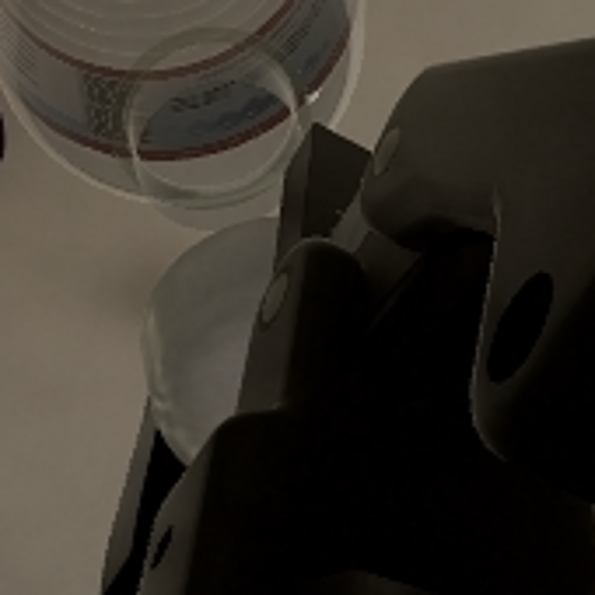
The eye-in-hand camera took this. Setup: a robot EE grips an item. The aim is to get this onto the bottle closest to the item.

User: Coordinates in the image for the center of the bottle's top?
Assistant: (220, 156)
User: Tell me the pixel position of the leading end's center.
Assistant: (270, 326)
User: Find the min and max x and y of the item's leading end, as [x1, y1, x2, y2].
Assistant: [140, 212, 397, 433]
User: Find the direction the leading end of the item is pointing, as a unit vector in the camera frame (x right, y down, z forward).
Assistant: [-0.17, -0.37, 0.91]
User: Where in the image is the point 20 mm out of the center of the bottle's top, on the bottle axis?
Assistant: (241, 237)
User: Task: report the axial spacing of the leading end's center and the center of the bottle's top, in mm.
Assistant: 38.5 mm
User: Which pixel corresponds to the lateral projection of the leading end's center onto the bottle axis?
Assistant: (265, 327)
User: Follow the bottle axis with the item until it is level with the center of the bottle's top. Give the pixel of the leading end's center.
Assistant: (225, 156)
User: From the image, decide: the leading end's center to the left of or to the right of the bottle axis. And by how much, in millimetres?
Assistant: Right, 0.6 mm
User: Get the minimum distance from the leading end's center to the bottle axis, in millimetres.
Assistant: 0.6 mm
